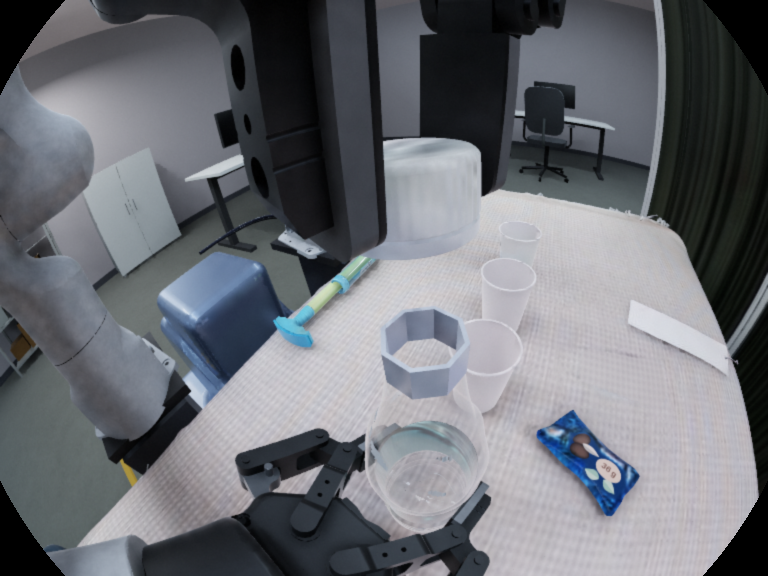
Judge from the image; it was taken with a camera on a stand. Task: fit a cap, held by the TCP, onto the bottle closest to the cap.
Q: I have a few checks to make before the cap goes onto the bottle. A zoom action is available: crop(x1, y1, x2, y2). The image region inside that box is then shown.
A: crop(170, 140, 570, 540)
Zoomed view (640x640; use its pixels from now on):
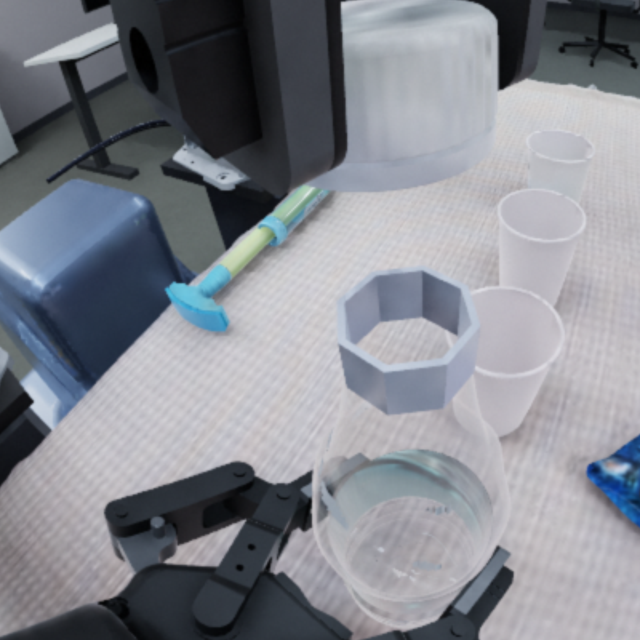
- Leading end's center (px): [380, 134]
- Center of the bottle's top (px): [405, 313]
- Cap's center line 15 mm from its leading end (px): [369, 27]
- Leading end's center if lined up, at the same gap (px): [395, 139]
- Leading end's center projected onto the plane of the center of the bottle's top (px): [394, 305]
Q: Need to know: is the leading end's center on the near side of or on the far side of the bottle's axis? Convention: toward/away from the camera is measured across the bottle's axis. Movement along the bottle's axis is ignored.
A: Far side
